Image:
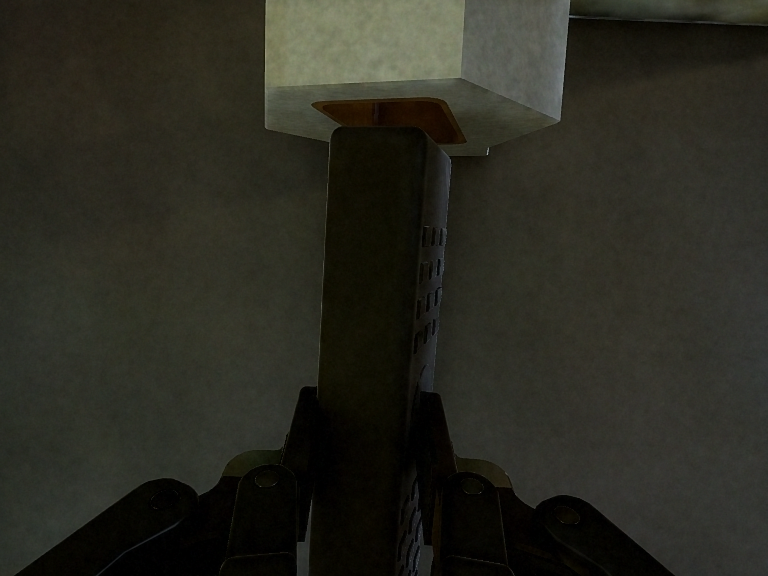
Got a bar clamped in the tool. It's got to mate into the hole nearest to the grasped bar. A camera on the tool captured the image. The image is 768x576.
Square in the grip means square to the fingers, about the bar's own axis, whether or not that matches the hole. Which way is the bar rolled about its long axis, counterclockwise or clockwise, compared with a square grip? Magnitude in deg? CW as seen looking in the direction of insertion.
19° counterclockwise
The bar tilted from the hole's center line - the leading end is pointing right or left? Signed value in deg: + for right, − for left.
1
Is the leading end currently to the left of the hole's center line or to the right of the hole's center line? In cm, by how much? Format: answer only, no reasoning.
0.02 cm left
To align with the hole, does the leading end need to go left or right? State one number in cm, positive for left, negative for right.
-0.02
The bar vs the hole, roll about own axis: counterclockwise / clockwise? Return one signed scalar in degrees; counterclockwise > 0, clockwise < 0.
1
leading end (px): (398, 140)
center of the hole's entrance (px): (399, 126)
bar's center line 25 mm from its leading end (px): (392, 225)
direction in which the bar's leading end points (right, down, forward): [0.07, -0.99, -0.13]
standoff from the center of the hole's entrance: 0.41 cm
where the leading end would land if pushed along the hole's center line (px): (398, 126)
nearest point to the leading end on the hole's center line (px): (399, 140)
